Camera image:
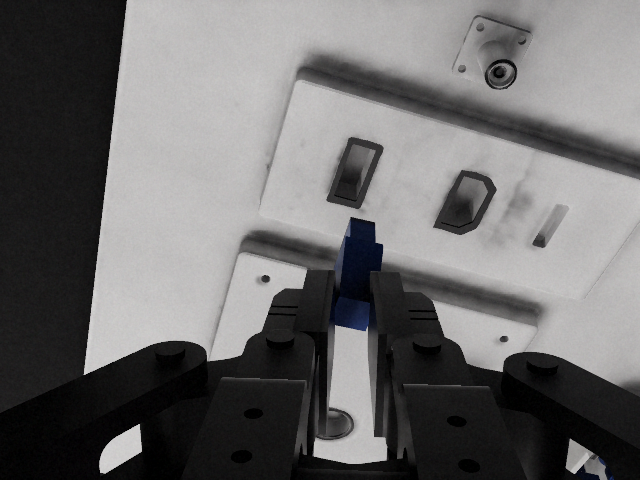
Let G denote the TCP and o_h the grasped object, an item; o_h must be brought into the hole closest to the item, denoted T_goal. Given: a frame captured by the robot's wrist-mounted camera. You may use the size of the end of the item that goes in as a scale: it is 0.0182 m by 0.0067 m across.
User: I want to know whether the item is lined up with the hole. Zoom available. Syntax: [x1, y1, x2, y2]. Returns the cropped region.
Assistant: [240, 90, 540, 390]
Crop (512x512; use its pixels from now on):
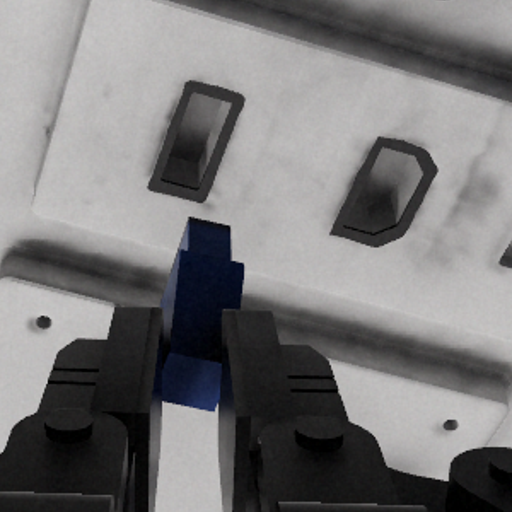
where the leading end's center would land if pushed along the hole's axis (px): (194, 157)
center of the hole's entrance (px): (195, 142)
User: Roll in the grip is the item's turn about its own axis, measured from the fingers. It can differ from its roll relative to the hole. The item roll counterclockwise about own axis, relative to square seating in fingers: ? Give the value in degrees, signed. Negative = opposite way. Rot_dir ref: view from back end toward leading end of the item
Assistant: -14
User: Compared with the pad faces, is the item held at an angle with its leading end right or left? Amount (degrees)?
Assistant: 0°
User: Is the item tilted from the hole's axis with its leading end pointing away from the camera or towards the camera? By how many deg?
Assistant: towards, 3°
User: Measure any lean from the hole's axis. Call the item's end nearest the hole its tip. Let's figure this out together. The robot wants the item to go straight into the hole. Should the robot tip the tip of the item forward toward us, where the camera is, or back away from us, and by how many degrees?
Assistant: Back away from us, 3 degrees.
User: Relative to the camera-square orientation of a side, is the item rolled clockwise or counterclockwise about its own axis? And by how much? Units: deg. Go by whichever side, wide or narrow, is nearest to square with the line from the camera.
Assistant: clockwise, 14°
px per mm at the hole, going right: 5.6
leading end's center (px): (194, 265)
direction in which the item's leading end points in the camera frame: [0.05, -0.63, 0.78]
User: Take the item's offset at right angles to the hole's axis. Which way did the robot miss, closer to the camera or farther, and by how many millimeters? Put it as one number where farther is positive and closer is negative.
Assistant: +3.0 mm
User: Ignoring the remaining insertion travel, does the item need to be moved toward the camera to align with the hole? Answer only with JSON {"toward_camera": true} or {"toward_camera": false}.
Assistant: {"toward_camera": true}
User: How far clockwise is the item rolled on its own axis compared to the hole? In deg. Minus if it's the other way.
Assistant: -3
